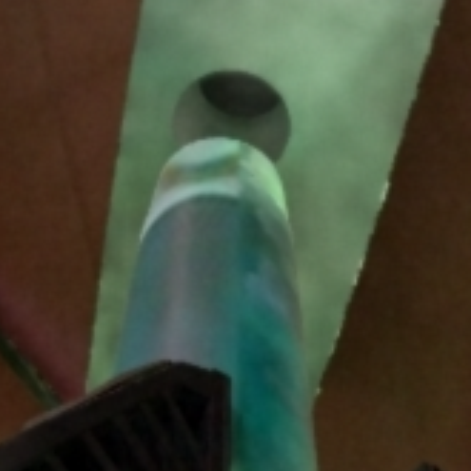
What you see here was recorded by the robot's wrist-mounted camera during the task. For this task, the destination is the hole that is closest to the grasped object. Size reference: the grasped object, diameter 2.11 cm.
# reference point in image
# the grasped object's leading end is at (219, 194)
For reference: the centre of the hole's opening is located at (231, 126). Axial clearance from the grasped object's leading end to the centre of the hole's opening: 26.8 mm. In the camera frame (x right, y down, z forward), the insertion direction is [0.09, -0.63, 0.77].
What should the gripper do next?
Tilt the grasped object's tail end 4 degrees left, pivoting on its leading end. Move the grasped object 1 mm left and 2 mm toward the camera. Then guide it straight in.
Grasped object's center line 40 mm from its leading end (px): (212, 340)
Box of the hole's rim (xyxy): [172, 70, 290, 180]
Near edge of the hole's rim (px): (244, 71)
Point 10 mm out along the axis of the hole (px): (226, 144)
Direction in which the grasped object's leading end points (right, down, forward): [0.02, -0.65, 0.76]
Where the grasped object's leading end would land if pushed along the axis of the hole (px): (232, 138)
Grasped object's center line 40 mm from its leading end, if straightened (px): (188, 332)
